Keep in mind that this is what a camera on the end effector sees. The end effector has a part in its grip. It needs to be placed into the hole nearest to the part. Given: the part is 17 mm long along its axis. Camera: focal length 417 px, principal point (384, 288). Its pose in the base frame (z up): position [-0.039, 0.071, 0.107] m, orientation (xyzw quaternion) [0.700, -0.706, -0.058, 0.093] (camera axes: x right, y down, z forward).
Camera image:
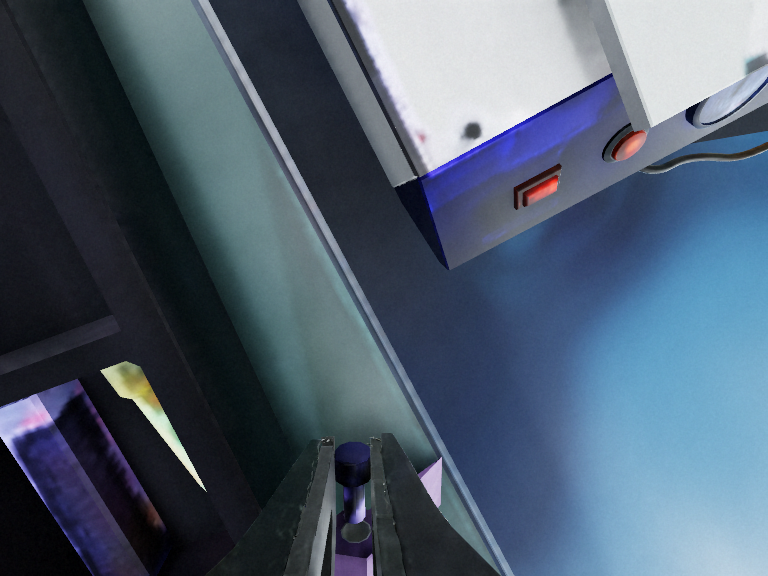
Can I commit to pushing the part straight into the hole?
Not yet. Shift the part 2 mm nearer to the camera. Then guide it straight in.
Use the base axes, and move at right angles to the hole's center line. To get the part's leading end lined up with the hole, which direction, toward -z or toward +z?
+z
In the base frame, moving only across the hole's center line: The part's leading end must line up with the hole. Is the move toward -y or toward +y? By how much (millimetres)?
0 mm
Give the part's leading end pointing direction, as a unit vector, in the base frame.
[-1.00, -0.01, -0.01]
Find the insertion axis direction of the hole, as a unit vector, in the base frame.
[-1.00, 0.00, 0.00]
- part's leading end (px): (354, 517)
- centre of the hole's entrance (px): (356, 530)
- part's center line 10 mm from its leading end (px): (353, 479)
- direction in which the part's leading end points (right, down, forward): [0.01, 0.98, 0.22]
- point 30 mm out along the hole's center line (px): (353, 409)
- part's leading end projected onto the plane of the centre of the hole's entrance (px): (354, 524)
